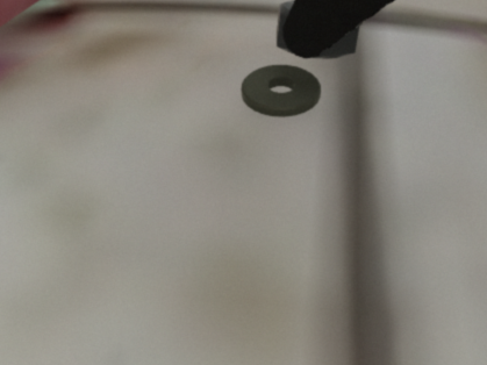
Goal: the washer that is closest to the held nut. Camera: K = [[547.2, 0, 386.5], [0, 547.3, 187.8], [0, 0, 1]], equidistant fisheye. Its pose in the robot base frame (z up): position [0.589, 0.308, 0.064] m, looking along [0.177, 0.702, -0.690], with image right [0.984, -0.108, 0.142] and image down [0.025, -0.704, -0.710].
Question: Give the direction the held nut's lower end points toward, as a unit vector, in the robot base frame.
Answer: [-0.06, -0.22, -0.97]
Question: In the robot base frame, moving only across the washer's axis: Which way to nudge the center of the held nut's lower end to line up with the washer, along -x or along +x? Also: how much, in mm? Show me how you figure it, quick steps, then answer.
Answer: Move right ≈ -6.1 mm, along [1.00, -0.01, 0.00]
Move to the far side ≈ -3.5 mm, along [0.01, 1.00, 0.00]
x: -6.1 × 1.0 + -3.5 × 0.01 = -6.1 mm
Answer: 6.1 mm -x
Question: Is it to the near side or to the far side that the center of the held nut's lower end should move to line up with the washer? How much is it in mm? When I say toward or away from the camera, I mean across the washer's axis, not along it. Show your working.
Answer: Lower end at x=313, y=47, washer at x=281, y=84
Gap along the axis ≈ 6.9 mm
Pushed straight on, it lands at x=311, y=76
Its miss has a component of 9.6 px to the far side
Scale that way ≈ 2.73 px/mm
Offset = 9.6 / 2.73 = 3.5 mm
Answer: 3.5 mm to the near side
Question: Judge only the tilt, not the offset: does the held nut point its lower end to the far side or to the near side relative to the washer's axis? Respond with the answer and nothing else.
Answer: near side
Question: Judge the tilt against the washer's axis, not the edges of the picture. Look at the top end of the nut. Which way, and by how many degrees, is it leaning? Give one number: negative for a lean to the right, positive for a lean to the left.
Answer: -3°
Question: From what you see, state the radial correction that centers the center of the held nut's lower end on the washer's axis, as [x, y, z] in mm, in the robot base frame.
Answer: [-6.1, -3.5, 0.0]
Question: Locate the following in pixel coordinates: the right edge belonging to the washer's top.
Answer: x=321, y=86
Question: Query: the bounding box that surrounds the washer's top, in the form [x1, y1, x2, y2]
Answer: [241, 63, 321, 108]
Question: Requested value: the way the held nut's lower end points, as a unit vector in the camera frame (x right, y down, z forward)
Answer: [-0.17, 0.84, 0.51]
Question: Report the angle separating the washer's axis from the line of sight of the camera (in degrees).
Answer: 56
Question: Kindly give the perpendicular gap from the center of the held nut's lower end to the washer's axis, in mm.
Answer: 7.0
